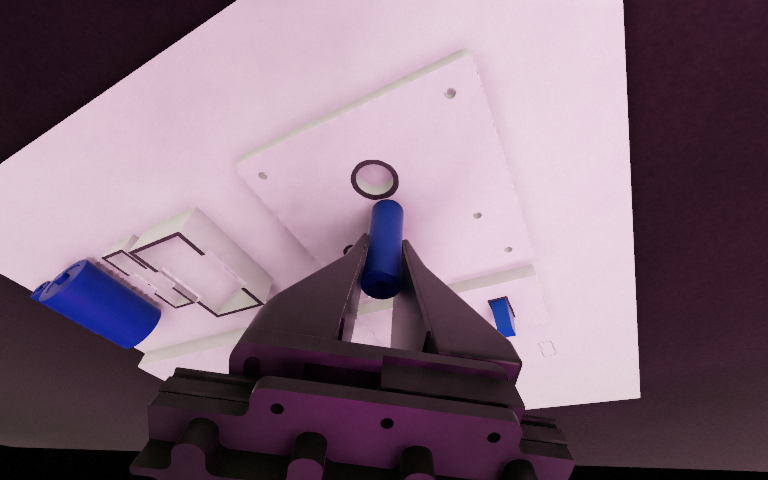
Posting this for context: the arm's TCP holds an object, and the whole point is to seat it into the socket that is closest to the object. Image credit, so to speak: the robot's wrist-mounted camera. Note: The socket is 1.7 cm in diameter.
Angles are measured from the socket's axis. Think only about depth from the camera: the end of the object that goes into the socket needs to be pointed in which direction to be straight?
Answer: Toward the camera

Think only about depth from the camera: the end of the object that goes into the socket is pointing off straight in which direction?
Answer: Away from the camera

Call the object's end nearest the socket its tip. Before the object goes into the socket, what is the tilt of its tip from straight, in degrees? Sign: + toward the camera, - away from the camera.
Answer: -5.9°

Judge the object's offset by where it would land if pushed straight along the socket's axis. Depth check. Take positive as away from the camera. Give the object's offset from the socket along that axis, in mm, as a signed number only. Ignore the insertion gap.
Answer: +16.3

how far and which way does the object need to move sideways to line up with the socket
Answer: 7.9 mm left

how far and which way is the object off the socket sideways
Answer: 7.9 mm right
